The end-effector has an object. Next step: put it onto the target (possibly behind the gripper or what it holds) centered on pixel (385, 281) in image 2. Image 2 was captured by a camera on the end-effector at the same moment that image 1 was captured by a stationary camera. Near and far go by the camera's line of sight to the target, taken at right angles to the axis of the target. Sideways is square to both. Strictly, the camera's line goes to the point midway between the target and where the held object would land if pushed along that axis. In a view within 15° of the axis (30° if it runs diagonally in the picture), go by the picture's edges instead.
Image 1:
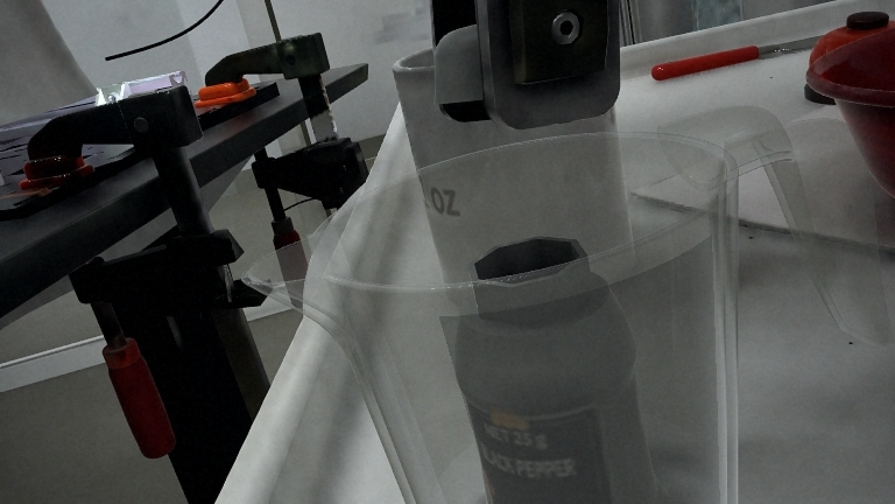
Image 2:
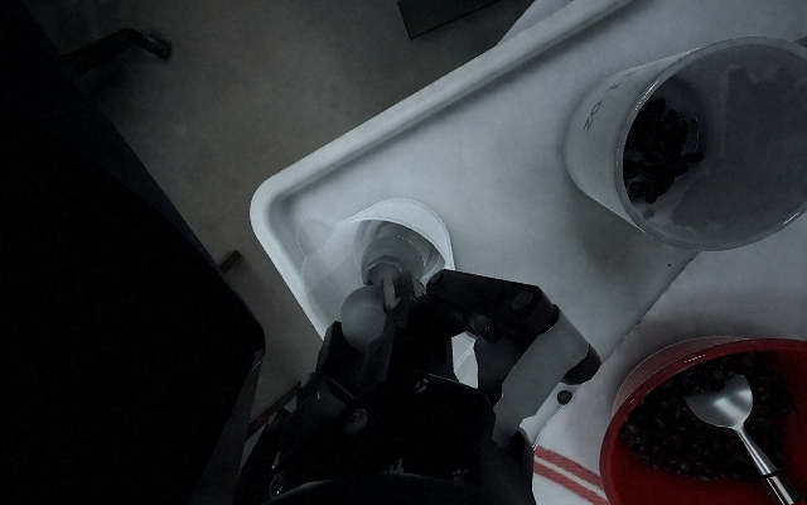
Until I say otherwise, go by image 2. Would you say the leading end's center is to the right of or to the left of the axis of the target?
right
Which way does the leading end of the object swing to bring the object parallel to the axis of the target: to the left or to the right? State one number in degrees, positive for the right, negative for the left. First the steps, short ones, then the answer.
Leading end at (373, 315)
10 mm back along its center line: (373, 325)
If it were straight, that would be at (368, 325)
The difference has a component of 4.1 px to the right
At about 2.21 px/mm, that's 4.1 / 2.21 = 1.9 mm
Its rear end leans asin(1.9 / 10) = 11° that way, so its leading end points to the left
Final answer: 11
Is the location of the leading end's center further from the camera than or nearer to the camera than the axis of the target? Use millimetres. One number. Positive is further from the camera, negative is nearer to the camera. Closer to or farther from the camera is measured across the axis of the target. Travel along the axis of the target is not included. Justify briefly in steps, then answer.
Image 2: leading end at (373, 315), target at (385, 281)
Image 1: leading end at (516, 96), target at (526, 259)
Let g be the gap along the axis, d the offset away from image 2's camera, and s the offset to the right in image 2
s ≈ 2.2 mm
In image 2 it looks 17.2 mm out along the axis: 0.41 g + 0.91 d - 0.01 s = 17.2
In image 1 it looks 30.1 mm out along the axis: 0.93 g - 0.3 d + 0.23 s = 30.1
Solving: g = 33.1 mm, d = 4.0 mm
Final answer: 4.0
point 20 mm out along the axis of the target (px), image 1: (507, 165)
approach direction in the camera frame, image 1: [0.21, 0.91, 0.35]
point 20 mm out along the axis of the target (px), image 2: (378, 295)
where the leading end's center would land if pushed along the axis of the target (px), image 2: (386, 288)
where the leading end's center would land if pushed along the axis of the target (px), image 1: (546, 259)
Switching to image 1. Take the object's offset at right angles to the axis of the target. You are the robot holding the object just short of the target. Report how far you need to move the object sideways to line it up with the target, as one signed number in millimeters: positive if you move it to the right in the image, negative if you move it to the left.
-4.1 mm
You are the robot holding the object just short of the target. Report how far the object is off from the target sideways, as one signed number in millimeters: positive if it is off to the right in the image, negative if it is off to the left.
+4.1 mm
